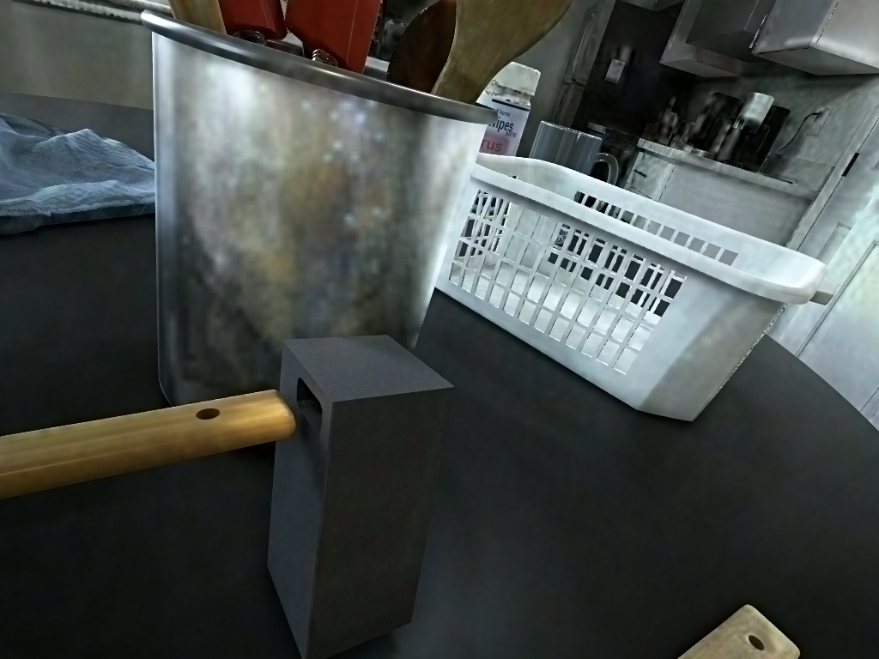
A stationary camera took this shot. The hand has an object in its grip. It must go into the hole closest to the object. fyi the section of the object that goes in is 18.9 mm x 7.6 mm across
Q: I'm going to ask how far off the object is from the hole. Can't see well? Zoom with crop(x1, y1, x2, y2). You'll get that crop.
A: crop(0, 220, 370, 590)
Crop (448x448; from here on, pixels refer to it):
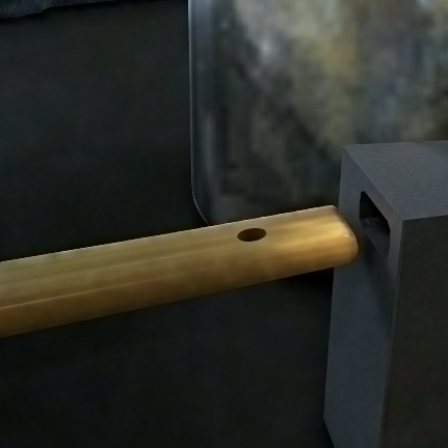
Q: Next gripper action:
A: Tilt the object's rear end 3° up in the image, pivoting on its leading end. Move the object 1 mm up in the image and 7 mm toward the camera. Then push it straight in.
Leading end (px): (348, 231)
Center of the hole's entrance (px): (373, 224)
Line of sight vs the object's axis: 75°
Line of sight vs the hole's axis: 72°
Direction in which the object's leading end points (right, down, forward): [0.84, -0.10, 0.54]
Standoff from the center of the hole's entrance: 4 mm
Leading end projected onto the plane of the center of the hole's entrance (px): (364, 229)
